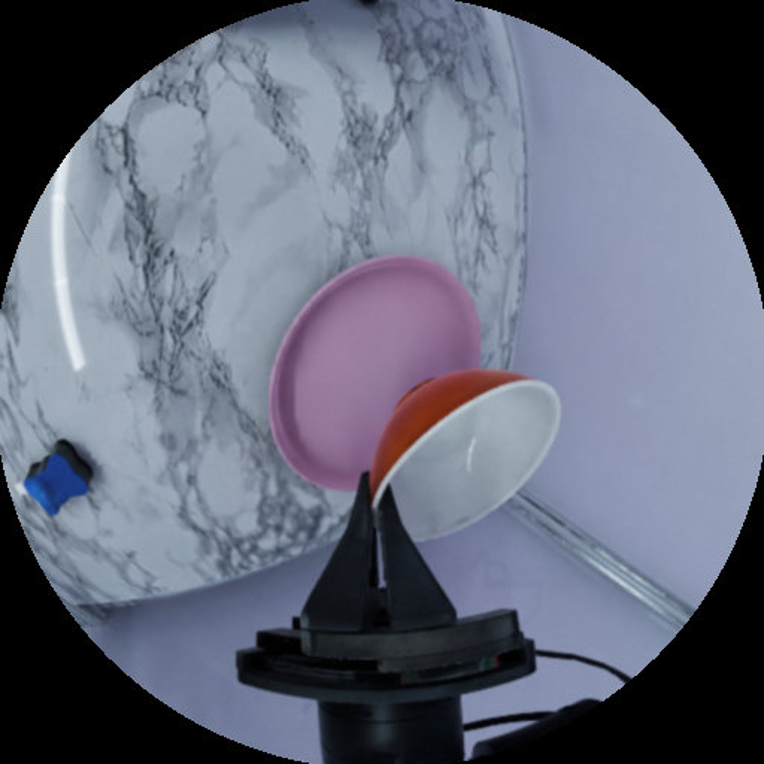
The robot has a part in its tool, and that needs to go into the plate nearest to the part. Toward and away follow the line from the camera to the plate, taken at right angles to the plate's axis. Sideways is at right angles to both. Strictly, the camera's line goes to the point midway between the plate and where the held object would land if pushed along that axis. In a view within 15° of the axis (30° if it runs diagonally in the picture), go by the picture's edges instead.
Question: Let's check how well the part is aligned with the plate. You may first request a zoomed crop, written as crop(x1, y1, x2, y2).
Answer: crop(120, 160, 590, 630)
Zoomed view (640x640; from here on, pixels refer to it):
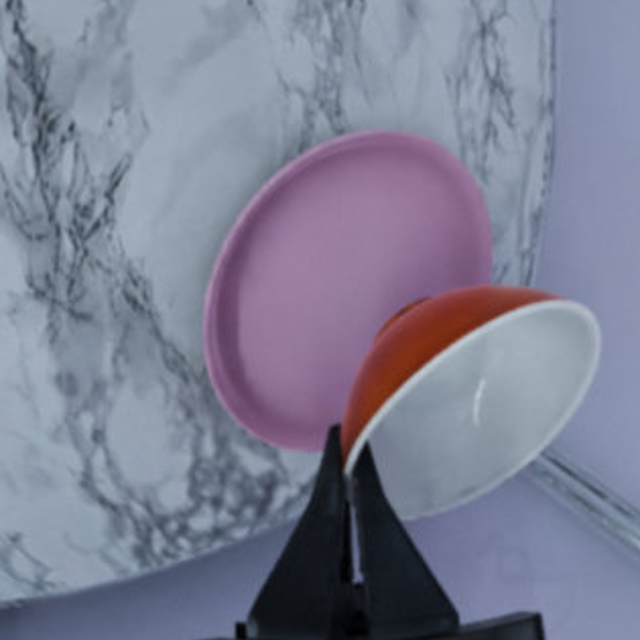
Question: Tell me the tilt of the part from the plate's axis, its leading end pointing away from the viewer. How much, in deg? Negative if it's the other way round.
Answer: +8
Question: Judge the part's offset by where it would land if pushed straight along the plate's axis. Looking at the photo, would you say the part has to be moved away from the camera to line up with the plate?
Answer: Yes
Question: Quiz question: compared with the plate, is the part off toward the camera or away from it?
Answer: Toward it
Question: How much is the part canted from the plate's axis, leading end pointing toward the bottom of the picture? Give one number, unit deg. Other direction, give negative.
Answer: -13
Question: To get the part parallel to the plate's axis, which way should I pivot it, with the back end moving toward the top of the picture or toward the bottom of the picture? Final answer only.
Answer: Up
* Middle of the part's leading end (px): (425, 349)
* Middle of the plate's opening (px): (383, 314)
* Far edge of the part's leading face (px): (455, 371)
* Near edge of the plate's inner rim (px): (245, 220)
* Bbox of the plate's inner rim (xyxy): [209, 134, 491, 450]
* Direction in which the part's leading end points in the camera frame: [-0.33, -0.50, 0.80]
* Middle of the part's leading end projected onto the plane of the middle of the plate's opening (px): (376, 315)
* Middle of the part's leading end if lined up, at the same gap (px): (433, 347)
